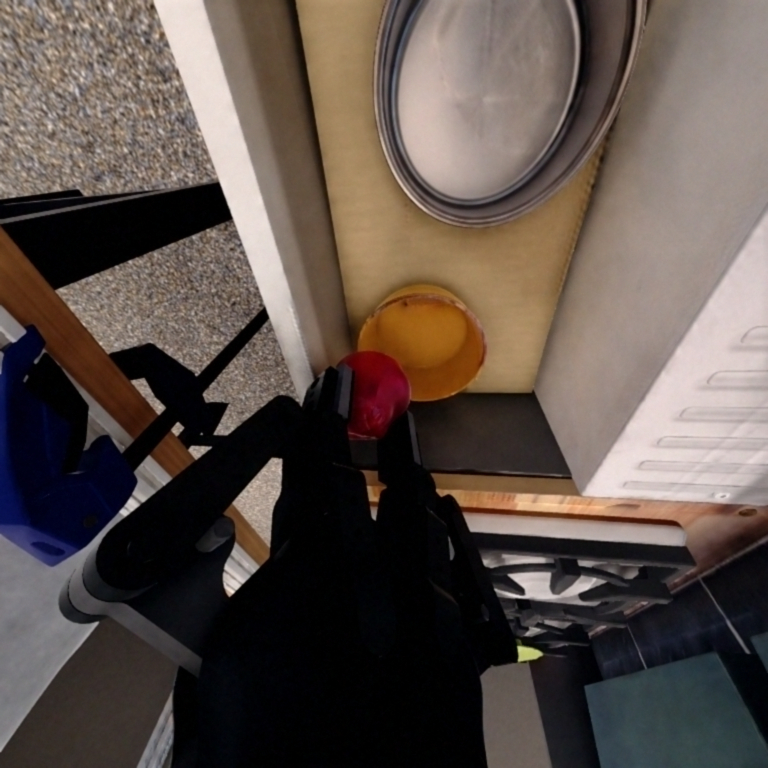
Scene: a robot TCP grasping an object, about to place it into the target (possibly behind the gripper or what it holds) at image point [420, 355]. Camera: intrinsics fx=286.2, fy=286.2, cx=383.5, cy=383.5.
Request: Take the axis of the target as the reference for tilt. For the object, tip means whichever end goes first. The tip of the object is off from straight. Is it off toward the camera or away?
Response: away

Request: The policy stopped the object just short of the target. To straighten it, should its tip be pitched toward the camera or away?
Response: Its tip should be pitched toward the camera.

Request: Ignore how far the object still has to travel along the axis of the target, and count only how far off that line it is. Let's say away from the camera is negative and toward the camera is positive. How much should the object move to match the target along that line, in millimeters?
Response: +4.2 mm

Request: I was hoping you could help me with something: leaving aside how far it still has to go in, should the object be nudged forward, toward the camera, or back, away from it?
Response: forward

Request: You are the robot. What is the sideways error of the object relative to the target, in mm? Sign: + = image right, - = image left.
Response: -28.8 mm

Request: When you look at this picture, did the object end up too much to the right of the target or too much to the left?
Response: left
